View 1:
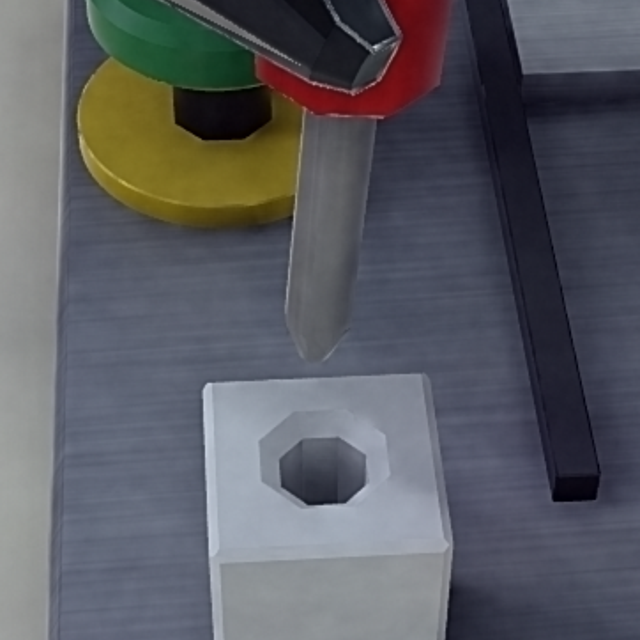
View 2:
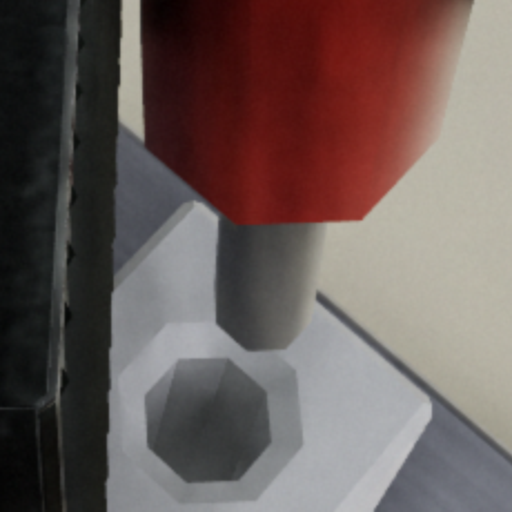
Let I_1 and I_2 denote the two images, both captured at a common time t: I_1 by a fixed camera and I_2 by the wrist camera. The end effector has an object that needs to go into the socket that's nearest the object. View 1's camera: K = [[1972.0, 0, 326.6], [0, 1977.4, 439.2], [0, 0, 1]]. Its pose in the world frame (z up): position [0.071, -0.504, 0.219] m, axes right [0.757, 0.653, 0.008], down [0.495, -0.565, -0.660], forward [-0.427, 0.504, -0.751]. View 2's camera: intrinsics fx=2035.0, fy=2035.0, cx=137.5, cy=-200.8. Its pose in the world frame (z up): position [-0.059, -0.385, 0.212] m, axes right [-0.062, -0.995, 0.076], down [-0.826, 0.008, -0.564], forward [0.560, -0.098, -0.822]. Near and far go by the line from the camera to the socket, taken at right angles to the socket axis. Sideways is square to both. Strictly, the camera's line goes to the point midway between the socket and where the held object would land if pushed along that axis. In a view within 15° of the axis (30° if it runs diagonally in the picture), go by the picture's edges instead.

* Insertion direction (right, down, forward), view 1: [-0.01, 0.66, 0.75]
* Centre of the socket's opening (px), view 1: [324, 458]
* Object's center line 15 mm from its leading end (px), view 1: [327, 234]

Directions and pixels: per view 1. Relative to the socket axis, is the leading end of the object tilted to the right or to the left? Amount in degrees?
Left, 4°

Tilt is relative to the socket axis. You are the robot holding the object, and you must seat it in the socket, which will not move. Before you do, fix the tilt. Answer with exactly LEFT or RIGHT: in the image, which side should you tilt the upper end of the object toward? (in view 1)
LEFT
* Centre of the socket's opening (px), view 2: [210, 410]
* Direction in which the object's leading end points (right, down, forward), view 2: [0.01, 0.59, 0.81]

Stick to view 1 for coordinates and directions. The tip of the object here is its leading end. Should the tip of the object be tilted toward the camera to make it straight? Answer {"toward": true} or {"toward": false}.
{"toward": false}
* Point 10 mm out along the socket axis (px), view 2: [225, 363]
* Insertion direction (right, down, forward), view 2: [-0.08, 0.56, 0.82]
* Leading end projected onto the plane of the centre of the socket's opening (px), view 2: [231, 411]

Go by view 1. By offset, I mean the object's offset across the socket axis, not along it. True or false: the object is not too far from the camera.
True

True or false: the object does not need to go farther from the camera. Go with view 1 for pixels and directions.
False
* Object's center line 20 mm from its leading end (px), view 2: [274, 203]
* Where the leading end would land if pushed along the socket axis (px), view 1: [313, 465]
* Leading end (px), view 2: [259, 333]
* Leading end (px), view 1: [313, 355]
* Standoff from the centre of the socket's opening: 16.1 mm

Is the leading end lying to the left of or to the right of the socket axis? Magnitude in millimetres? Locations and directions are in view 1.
Left, 1.1 mm

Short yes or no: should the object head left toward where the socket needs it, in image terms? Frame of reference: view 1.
No
